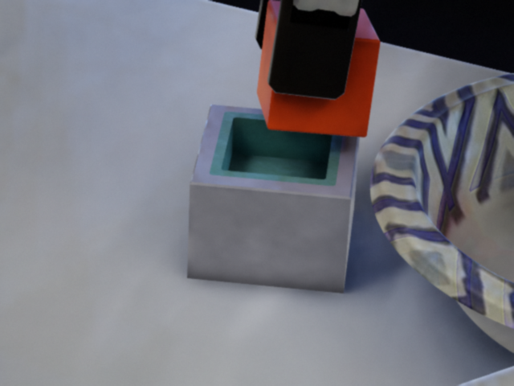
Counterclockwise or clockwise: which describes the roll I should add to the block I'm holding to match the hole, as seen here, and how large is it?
Clockwise, 11.6°.
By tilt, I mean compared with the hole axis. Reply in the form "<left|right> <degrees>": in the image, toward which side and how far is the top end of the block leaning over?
right 4.5
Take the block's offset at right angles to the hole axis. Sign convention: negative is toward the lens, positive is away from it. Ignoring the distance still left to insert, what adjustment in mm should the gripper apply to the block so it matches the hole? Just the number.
-8.9
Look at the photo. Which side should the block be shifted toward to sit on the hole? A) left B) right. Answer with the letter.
A
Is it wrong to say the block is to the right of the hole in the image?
No
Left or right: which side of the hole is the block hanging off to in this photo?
right
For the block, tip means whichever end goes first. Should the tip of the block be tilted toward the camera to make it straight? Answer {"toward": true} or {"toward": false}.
{"toward": false}
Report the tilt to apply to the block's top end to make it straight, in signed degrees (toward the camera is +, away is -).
+9.6°
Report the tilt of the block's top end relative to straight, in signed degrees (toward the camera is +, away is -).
-9.6°
